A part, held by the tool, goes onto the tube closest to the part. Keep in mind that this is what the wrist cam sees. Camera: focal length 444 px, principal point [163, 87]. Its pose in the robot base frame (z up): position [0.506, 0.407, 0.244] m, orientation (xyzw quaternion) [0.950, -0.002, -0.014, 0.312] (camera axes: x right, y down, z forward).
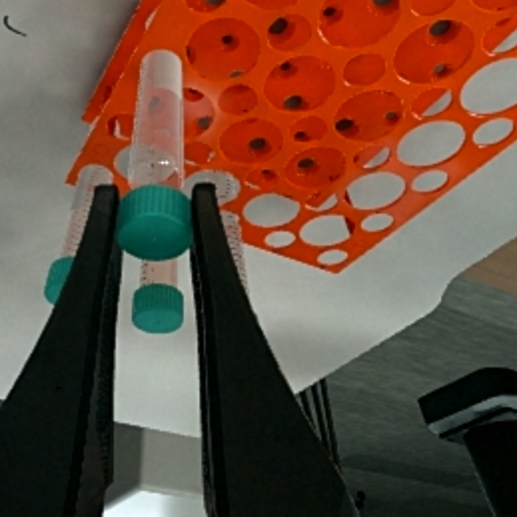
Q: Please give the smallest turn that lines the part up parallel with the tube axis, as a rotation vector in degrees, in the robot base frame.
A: [1, 0, 0]

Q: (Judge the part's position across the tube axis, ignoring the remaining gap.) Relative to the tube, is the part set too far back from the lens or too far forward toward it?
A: Too far back from the lens, 5.6 mm.

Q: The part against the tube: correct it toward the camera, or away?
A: toward the camera

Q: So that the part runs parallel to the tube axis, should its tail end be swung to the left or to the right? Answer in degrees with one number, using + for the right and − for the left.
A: 0.4

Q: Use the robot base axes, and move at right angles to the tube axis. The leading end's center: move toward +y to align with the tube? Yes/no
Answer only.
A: yes

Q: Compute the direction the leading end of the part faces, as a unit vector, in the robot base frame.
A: [0.01, -0.01, -1.00]

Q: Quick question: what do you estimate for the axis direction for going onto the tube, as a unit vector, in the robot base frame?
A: [0.00, 0.00, -1.00]
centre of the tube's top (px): [155, 180]
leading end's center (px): [156, 208]
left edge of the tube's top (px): [127, 179]
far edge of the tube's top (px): [154, 199]
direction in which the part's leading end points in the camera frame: [0.03, -0.59, 0.81]
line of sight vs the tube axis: 48.3°
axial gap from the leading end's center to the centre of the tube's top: 0.56 cm
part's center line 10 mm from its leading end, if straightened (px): [154, 238]
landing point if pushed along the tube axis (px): [156, 193]
